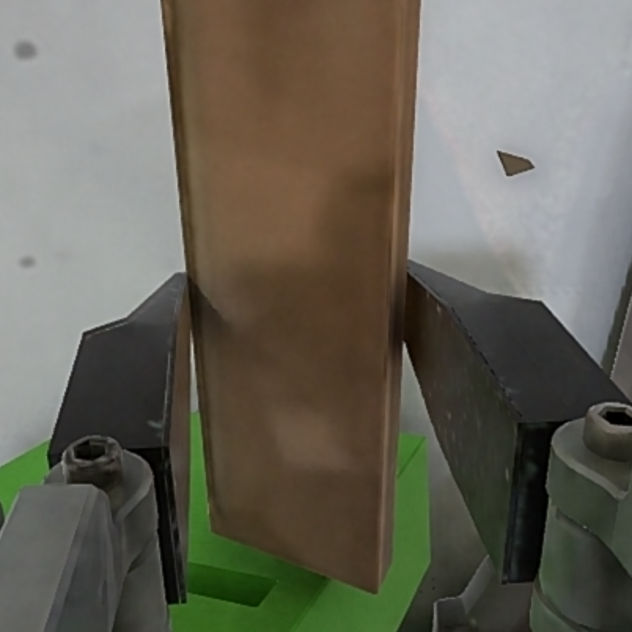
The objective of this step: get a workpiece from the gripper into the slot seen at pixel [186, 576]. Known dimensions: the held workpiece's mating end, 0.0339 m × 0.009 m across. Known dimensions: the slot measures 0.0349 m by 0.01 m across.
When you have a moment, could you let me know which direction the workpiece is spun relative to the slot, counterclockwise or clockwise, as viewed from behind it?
Clockwise
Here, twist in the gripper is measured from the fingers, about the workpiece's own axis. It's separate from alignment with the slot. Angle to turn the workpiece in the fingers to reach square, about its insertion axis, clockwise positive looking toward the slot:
-29°
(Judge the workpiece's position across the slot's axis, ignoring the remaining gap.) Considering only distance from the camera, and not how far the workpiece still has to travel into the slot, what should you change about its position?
Move it farther from the camera
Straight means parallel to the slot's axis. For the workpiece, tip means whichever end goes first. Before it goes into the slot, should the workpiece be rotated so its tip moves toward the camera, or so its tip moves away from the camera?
It should be rotated so its tip moves toward the camera.
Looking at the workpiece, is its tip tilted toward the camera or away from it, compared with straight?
away
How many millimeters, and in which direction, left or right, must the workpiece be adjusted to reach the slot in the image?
22 mm, left
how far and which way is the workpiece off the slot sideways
22 mm right
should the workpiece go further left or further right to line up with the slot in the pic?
further left
